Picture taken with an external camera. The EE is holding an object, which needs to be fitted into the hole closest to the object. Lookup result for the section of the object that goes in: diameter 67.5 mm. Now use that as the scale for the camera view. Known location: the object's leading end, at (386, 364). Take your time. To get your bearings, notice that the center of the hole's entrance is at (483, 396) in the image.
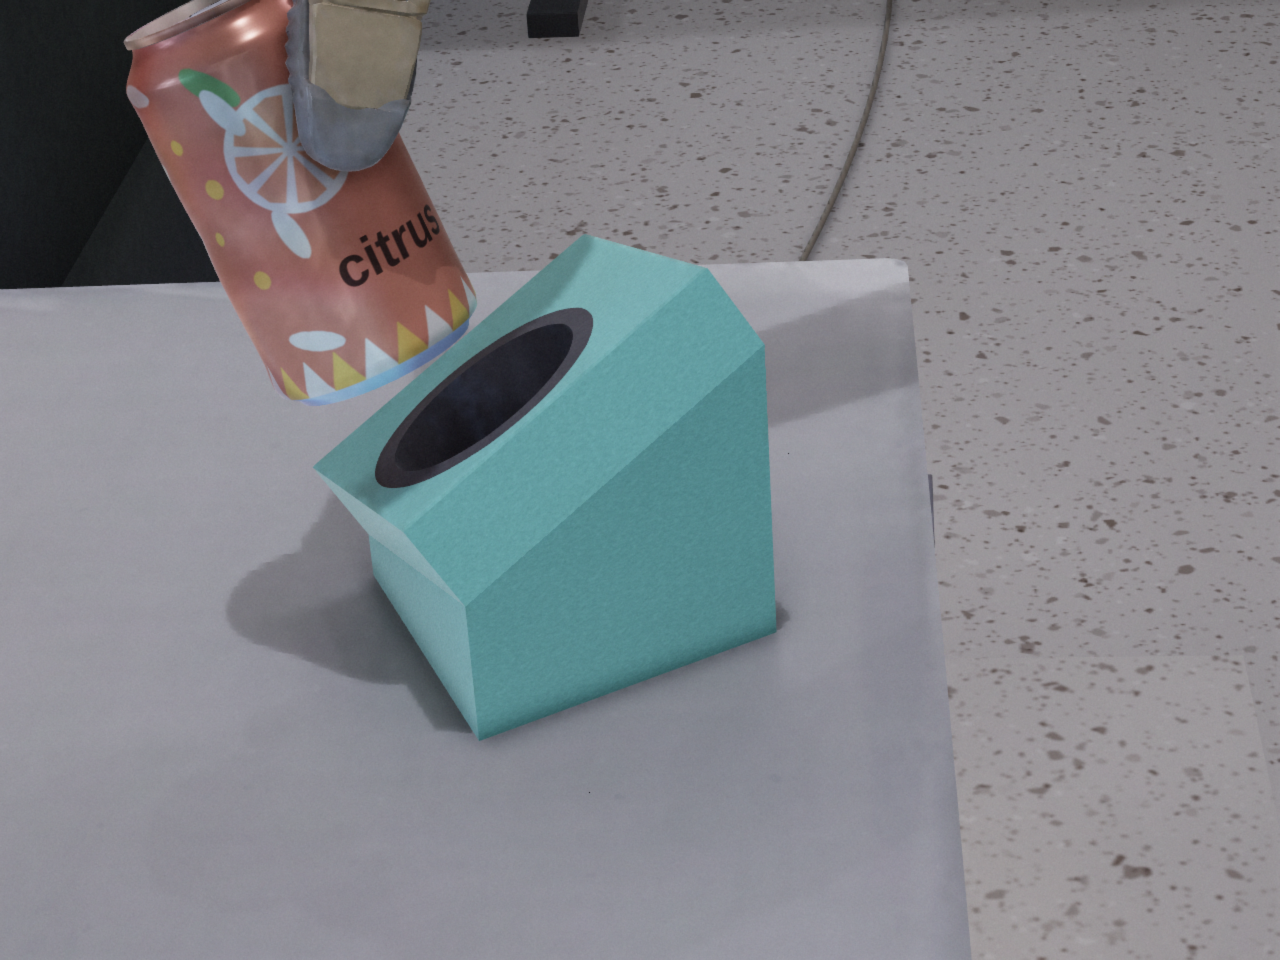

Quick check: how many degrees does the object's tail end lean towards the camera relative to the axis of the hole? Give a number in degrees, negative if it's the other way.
-1
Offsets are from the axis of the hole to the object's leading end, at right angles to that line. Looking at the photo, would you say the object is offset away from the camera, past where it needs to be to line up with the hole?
No
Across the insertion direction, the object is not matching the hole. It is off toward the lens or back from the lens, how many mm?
Toward the lens, 6.9 mm.
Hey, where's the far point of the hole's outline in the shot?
(462, 372)
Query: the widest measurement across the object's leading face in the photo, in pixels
186
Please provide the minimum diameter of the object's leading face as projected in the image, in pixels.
44
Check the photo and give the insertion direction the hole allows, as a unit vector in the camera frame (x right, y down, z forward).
[0.58, 0.74, 0.35]
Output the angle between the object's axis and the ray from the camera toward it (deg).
76
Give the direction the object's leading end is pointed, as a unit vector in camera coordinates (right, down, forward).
[0.40, 0.86, 0.31]
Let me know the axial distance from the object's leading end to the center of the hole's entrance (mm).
29.4
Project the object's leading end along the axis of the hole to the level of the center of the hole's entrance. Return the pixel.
(444, 435)
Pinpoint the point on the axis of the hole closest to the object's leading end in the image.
(425, 324)
